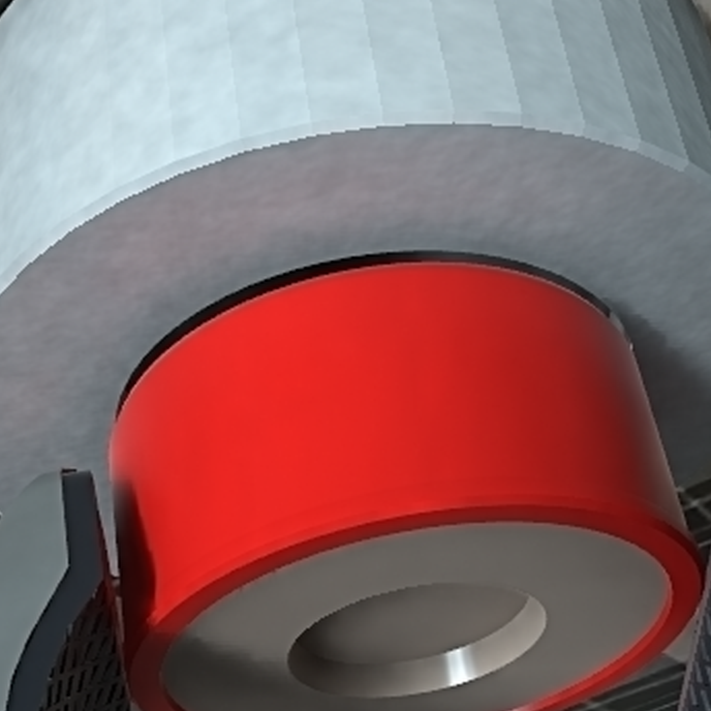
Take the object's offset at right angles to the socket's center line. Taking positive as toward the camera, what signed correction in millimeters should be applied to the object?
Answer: -3.9 mm

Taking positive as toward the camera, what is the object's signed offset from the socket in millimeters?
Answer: +3.9 mm

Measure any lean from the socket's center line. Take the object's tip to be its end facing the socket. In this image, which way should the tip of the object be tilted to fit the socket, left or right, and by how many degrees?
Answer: Right, 2 degrees
